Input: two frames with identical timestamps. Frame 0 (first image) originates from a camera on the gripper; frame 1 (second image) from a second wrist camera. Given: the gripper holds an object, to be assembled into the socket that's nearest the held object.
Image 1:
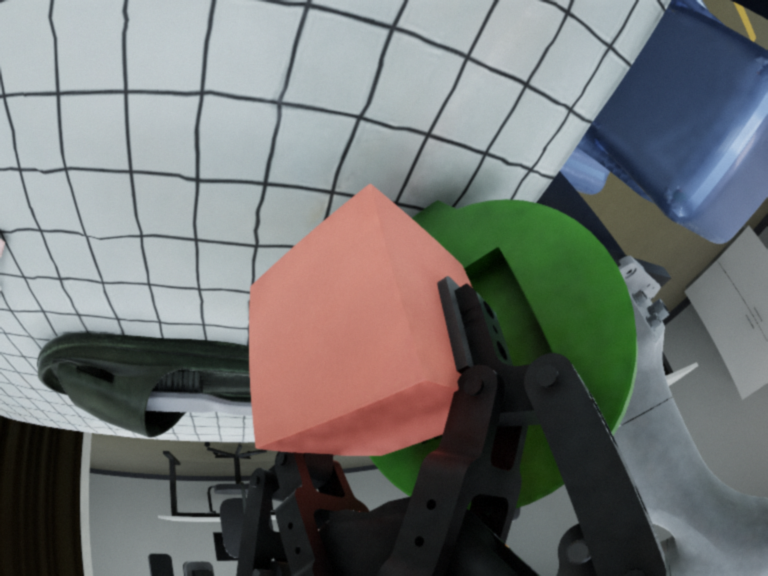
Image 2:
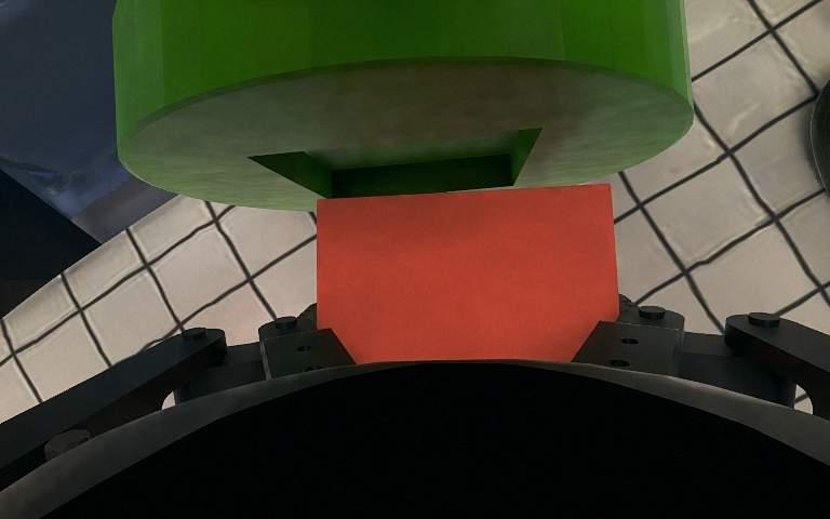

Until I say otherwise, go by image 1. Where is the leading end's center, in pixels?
(424, 361)

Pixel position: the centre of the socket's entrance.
(463, 344)

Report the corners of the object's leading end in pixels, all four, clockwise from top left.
(357, 328), (464, 263), (518, 404), (382, 456)

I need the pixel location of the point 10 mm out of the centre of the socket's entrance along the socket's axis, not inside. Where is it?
(453, 339)

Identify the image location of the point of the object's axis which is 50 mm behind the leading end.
(347, 333)

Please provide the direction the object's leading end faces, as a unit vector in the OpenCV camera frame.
[0.62, 0.35, 0.70]

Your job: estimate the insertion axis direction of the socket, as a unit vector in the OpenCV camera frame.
[0.64, 0.34, 0.68]

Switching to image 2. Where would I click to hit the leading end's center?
(459, 211)

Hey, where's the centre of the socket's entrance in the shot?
(408, 174)

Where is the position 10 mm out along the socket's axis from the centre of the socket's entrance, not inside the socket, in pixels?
(410, 205)

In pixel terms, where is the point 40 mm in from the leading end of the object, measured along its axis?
(465, 343)

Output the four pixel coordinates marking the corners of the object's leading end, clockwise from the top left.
(314, 198), (611, 181), (552, 220), (370, 228)

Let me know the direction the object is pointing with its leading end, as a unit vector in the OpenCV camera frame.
[-0.04, -1.00, 0.04]

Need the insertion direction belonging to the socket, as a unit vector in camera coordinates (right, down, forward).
[-0.07, -1.00, 0.04]

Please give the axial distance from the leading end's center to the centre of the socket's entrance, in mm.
13.7 mm

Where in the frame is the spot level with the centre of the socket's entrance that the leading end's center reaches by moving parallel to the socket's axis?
(456, 167)

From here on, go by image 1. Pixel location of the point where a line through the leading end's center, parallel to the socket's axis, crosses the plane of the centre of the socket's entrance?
(440, 366)

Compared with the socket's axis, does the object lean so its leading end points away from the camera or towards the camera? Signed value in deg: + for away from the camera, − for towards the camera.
1

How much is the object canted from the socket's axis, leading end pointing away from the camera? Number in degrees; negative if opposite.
1

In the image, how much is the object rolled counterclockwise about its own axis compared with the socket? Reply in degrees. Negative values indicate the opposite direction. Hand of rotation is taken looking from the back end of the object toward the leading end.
-1

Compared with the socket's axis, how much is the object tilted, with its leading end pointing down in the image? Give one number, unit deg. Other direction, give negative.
1

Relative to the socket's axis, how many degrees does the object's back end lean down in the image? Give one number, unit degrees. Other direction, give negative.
-1

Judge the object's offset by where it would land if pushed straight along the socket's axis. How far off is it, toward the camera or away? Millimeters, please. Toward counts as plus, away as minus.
-7.9 mm

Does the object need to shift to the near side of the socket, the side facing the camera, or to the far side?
near

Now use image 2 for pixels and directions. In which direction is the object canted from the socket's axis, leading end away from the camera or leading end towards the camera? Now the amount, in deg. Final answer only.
0 degrees
